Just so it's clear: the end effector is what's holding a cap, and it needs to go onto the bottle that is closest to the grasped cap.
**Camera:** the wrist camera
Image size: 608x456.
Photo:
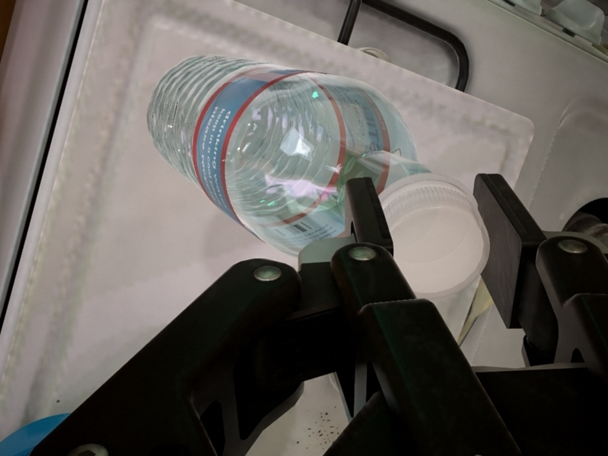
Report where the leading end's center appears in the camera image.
(422, 223)
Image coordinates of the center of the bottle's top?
(403, 205)
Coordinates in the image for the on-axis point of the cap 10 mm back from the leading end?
(429, 244)
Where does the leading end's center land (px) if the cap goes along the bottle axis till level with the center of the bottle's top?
(389, 208)
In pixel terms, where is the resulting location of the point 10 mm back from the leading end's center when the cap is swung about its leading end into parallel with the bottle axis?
(446, 234)
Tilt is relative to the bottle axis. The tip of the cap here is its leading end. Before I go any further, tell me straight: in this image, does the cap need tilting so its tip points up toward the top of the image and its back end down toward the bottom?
No
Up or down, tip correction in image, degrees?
Down 22°
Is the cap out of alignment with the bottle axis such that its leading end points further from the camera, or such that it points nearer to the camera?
Further
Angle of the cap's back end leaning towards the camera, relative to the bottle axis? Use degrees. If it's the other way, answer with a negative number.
+15
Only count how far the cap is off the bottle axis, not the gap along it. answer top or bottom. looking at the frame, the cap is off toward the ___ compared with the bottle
bottom
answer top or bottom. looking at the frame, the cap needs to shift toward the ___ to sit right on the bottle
top
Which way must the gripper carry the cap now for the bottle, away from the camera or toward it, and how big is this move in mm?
Away from the camera, 3.8 mm.
